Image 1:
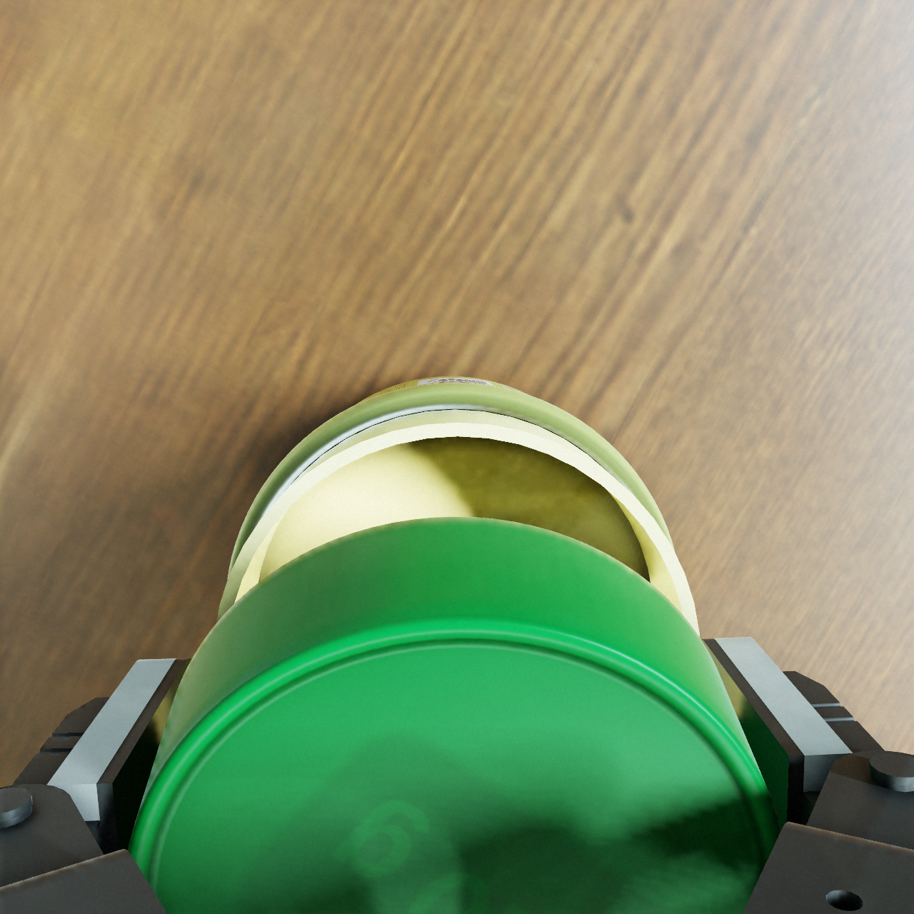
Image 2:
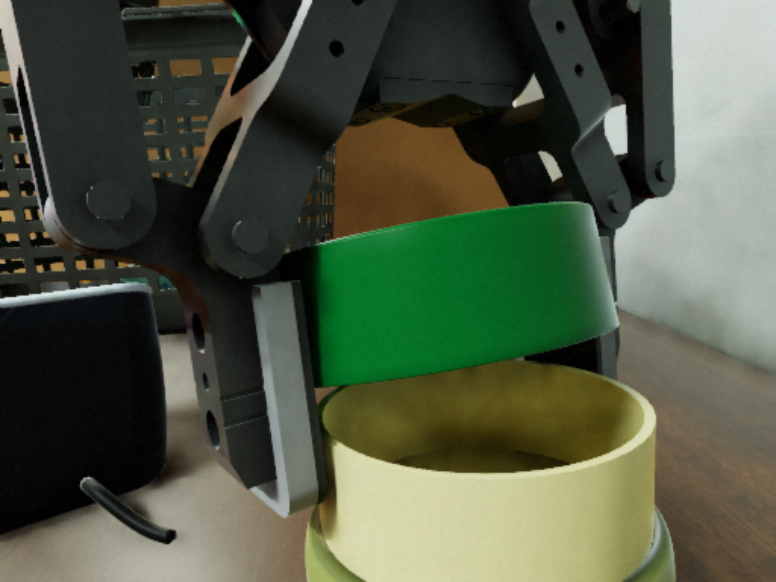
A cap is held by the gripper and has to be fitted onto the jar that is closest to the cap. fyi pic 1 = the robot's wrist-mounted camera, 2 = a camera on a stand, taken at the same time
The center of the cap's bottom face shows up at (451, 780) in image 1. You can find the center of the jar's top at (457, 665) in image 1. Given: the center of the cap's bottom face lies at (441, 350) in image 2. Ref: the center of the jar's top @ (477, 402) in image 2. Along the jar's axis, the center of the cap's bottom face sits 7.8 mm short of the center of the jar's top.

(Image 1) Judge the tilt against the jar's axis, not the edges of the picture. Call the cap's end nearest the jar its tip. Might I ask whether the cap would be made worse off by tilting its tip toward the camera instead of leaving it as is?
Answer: Yes
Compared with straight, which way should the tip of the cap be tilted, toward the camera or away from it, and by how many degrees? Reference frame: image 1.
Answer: Away from the camera, 12.1°
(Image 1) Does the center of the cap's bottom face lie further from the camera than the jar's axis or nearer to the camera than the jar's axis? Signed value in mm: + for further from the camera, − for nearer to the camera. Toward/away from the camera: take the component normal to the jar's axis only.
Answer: 11.7
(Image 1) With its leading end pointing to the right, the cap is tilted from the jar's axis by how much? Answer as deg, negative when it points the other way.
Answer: -0.4
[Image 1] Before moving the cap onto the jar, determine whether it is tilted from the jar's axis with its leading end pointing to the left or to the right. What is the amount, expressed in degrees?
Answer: 0.4° left
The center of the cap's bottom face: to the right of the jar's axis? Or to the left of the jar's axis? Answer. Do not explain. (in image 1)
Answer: left
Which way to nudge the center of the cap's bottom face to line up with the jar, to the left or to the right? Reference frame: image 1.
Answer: right
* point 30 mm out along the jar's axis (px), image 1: (463, 760)
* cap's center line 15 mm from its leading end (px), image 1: (455, 865)
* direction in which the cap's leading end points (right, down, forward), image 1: [-0.03, -0.33, 0.94]
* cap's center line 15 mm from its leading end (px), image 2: (428, 277)
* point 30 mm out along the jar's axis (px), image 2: (472, 243)
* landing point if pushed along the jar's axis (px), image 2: (443, 387)
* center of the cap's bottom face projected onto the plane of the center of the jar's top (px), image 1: (450, 754)
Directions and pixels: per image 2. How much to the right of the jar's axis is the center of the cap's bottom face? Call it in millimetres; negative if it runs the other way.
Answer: -6.5
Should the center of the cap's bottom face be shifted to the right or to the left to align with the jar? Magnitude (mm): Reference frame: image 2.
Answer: 6.5 mm right
